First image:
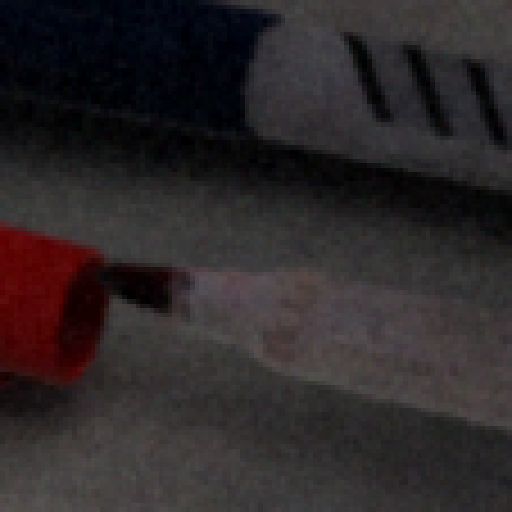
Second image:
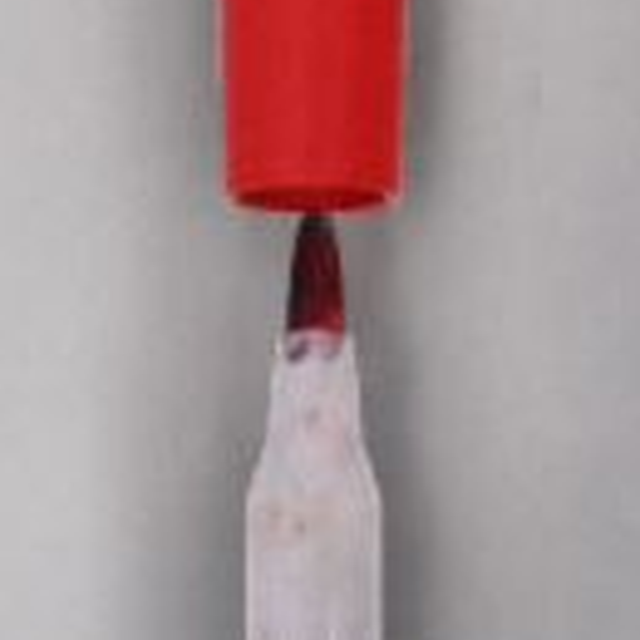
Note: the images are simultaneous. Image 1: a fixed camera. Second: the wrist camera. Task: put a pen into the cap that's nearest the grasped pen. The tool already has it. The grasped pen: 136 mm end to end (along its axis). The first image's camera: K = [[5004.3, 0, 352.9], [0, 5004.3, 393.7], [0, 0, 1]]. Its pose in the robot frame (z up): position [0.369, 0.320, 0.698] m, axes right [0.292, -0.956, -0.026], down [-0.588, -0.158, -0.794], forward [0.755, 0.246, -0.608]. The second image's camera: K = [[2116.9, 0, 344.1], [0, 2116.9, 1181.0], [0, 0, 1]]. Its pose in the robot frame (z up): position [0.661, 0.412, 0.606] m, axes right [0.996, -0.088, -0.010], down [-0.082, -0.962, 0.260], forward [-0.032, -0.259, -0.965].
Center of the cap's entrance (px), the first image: (83, 317)
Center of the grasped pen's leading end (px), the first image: (97, 274)
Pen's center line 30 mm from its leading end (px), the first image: (457, 358)
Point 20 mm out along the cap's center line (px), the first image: (320, 377)
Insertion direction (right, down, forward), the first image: [-0.93, -0.23, 0.30]
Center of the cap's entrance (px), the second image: (312, 200)
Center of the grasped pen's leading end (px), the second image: (316, 210)
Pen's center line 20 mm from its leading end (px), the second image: (313, 564)
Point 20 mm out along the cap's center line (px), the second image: (313, 544)
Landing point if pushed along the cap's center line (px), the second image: (316, 188)
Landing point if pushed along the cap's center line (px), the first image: (83, 271)
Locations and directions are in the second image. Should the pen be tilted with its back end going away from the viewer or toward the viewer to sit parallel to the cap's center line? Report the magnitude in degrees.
Away, 2 degrees
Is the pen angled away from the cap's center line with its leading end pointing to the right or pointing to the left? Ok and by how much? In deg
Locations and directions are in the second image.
Right, 1 degree
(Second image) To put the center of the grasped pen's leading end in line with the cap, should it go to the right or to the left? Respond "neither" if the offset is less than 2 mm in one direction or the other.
neither
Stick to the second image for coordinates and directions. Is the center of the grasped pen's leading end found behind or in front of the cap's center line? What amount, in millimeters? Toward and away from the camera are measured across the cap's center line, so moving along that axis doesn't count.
In front, 4 mm
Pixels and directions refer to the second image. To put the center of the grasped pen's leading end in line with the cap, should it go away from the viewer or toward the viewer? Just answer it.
Away
